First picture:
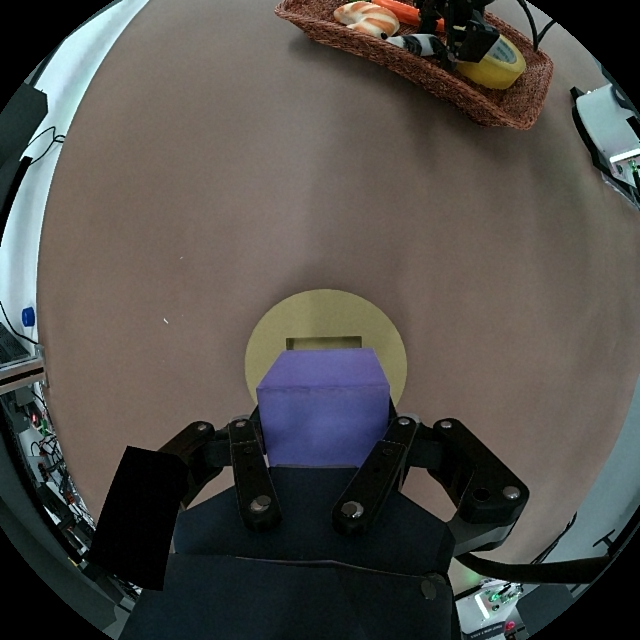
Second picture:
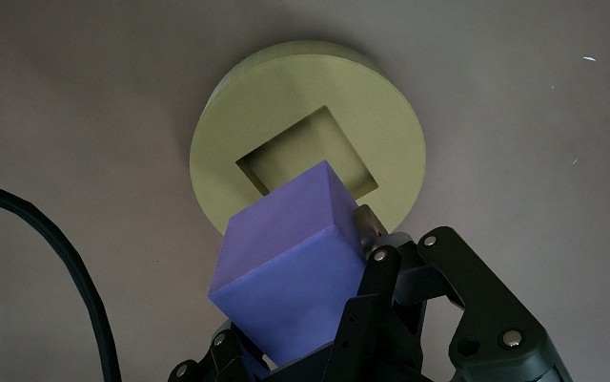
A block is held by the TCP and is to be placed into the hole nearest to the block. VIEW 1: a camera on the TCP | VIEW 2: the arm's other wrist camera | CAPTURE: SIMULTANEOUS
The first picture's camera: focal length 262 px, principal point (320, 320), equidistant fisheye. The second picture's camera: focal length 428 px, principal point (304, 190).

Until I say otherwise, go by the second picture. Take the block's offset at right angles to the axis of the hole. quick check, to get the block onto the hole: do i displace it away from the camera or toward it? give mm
toward the camera, 6 mm

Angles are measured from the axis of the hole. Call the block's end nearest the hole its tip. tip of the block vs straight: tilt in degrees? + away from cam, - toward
+3°

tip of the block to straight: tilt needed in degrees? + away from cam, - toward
-3°

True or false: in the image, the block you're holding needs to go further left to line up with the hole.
False

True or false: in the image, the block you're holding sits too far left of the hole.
True

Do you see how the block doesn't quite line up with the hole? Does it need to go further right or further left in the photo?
It needs to go further right.
